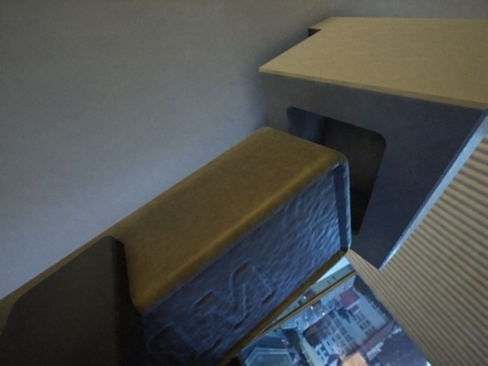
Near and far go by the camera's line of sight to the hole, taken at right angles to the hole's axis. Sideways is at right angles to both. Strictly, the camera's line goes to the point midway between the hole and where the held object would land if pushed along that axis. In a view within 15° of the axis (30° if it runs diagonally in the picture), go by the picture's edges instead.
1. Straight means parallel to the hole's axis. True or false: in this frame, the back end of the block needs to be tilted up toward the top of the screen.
False

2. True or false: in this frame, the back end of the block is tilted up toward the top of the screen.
True

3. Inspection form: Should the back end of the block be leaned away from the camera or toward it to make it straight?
The back end should be leaned 2° toward the camera.

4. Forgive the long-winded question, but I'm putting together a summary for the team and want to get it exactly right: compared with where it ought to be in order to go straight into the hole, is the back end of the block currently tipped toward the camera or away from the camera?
Away

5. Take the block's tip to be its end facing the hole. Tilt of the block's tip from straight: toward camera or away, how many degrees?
Toward, 2°

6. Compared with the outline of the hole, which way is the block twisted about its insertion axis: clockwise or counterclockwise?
It's twisted counterclockwise.

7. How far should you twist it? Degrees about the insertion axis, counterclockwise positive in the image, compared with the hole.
-8
